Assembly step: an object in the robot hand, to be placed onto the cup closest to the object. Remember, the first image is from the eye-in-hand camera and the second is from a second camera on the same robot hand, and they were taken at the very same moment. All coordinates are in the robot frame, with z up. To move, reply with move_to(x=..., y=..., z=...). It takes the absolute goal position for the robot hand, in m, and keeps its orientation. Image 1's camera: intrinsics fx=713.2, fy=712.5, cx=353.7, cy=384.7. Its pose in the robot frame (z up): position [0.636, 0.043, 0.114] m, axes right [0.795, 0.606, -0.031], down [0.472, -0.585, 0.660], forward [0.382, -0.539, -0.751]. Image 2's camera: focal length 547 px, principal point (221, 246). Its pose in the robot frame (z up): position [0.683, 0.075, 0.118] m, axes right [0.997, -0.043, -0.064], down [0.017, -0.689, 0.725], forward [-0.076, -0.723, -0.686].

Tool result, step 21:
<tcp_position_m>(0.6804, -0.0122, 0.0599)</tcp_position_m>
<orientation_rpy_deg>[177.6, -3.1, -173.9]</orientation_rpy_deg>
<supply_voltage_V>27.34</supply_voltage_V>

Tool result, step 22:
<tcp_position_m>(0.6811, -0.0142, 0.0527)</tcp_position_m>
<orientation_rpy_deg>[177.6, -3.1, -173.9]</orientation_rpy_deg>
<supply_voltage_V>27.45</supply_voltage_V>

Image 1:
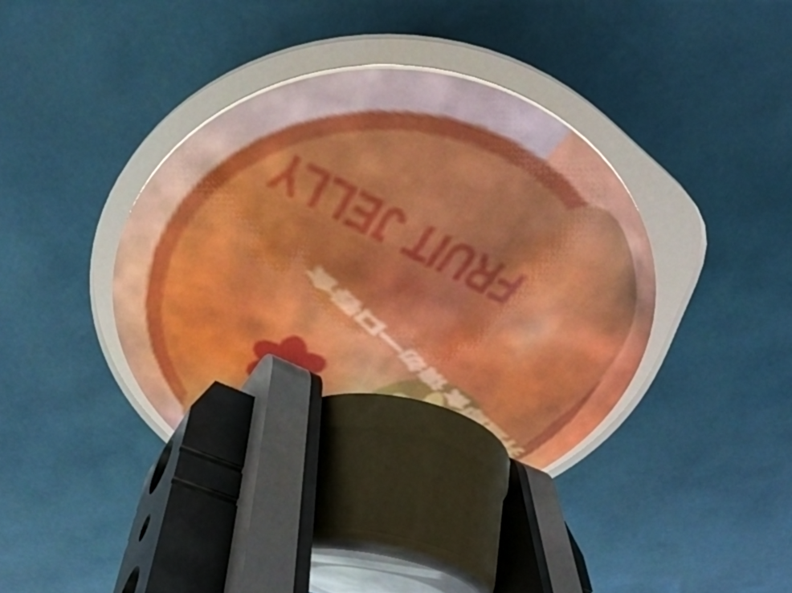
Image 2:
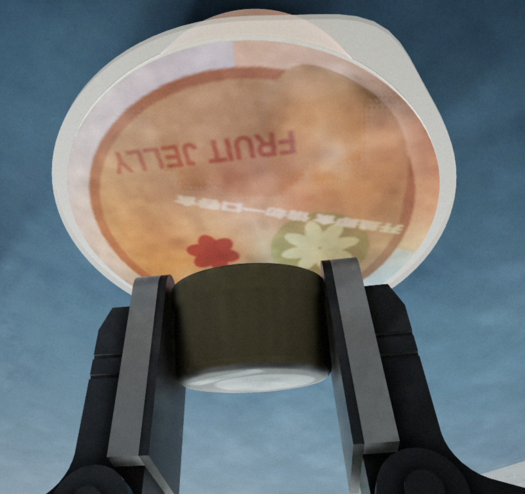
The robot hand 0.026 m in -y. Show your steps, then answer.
Now at (0.6811, -0.0142, 0.0527)
Move by (0.0000, -0.0260, 0.0000)
x: 0.6811 + 0.0000 = 0.6811
y: -0.0142 - 0.0260 = -0.0402
z: 0.0527 + 0.0000 = 0.0527
Answer: move_to(x=0.6811, y=-0.0402, z=0.0527)

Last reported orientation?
[177.6, -3.1, -173.9]
